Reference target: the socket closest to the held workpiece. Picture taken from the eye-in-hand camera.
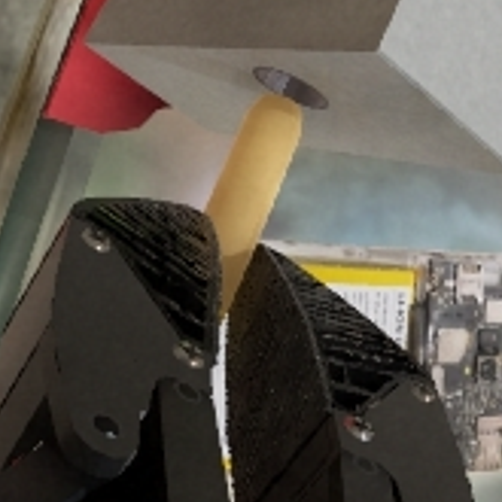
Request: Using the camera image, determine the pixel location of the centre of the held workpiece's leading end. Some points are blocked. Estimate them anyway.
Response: [281, 105]
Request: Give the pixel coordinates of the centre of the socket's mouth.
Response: [290, 88]
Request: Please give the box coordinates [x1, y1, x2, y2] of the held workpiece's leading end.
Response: [258, 91, 303, 118]
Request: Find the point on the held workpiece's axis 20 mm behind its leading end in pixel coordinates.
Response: [249, 181]
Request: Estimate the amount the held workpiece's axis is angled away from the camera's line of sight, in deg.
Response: 63
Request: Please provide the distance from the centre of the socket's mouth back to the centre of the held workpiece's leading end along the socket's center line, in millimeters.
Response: 3.8
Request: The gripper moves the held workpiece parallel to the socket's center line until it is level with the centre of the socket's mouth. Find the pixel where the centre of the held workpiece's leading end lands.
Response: [288, 91]
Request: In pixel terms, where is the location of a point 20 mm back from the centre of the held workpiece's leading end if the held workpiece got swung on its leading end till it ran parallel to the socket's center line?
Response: [242, 183]
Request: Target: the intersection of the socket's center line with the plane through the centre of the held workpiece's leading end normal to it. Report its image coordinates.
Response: [283, 102]
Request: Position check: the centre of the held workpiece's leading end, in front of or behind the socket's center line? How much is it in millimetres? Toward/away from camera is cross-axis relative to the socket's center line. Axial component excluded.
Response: Unclear from this view: probably between 1.0 mm in front and 10.0 mm behind. A closer look or another angle would help.
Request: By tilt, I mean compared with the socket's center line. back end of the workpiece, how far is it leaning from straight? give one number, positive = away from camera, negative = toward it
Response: -12°
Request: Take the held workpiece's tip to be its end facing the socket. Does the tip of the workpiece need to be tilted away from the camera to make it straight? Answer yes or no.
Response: no
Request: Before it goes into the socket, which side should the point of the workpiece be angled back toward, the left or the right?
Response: It should be angled back toward the right.
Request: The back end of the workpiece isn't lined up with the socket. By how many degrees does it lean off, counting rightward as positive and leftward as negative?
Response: +3°
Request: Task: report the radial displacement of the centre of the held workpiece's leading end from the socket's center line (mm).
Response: 3.0
